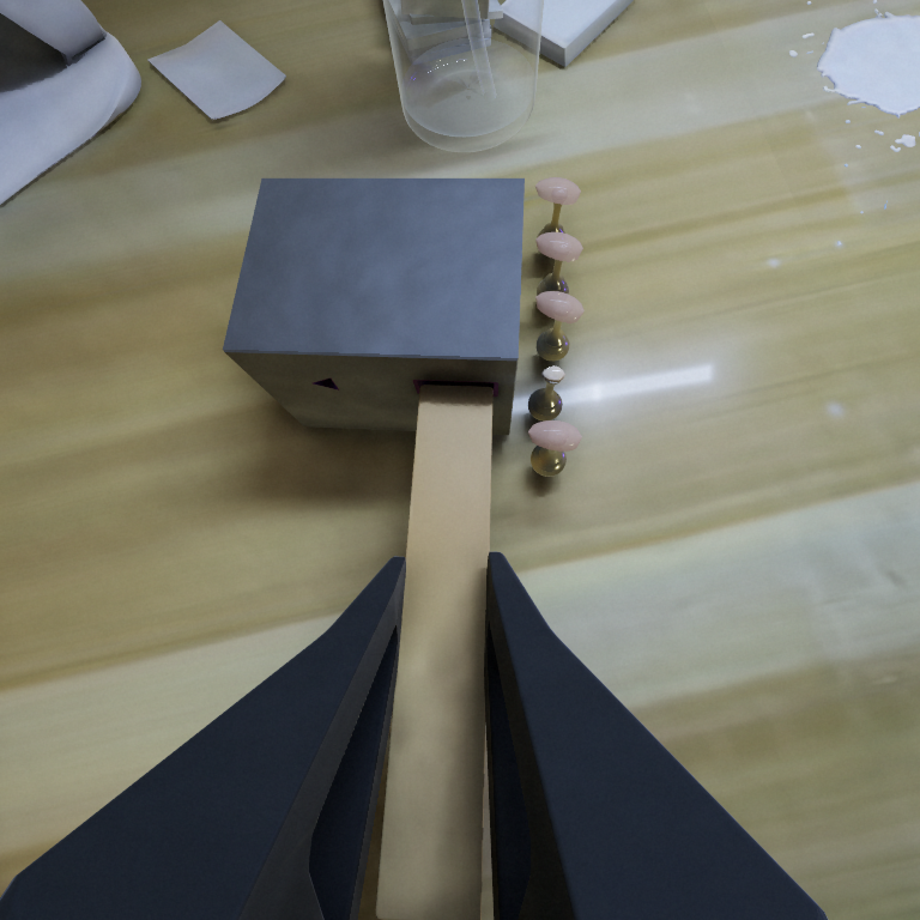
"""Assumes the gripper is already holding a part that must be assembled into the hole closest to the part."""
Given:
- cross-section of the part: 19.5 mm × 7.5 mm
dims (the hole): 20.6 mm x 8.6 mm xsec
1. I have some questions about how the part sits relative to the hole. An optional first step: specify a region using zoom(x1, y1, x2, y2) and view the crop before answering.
zoom(230, 280, 610, 660)
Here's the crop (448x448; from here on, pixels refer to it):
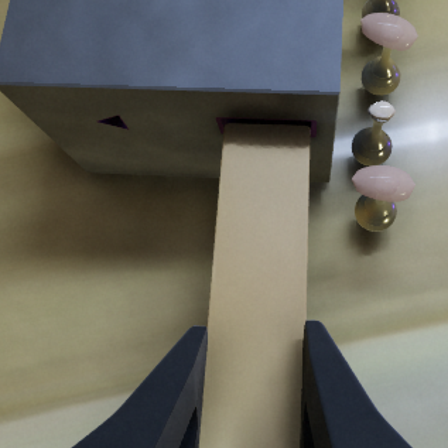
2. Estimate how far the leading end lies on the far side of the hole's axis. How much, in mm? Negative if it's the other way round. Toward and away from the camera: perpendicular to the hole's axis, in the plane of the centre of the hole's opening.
-0.2
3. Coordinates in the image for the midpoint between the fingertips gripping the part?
(255, 346)
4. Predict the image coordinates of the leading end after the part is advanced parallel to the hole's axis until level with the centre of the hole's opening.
(267, 127)
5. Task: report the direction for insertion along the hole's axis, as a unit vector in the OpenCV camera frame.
[0.07, -0.96, 0.28]
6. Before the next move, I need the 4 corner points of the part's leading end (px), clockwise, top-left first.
(224, 122), (310, 124), (309, 140), (227, 138)
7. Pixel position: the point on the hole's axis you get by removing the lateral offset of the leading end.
(266, 131)
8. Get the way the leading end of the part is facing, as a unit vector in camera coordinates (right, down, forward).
[0.04, -0.93, 0.36]
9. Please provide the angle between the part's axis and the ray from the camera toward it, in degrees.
61°
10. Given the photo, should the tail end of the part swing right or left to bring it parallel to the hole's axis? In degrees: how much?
Left, 1°
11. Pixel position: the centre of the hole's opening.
(267, 127)
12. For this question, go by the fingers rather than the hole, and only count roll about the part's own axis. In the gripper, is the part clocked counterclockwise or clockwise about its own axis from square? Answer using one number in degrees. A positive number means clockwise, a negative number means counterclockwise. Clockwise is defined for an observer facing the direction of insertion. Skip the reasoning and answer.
-2
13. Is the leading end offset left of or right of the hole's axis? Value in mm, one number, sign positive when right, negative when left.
0.2
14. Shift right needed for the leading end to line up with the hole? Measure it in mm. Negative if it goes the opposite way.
-0.2
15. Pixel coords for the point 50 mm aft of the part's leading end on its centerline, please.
(255, 352)
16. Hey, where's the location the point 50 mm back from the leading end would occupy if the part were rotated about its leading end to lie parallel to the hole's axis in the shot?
(251, 353)
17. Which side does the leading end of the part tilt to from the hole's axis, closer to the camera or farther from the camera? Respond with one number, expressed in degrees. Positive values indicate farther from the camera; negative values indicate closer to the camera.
5
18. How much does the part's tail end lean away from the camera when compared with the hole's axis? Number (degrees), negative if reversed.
-5
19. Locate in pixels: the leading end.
(267, 131)
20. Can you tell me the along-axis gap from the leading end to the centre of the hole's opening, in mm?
1.1 mm
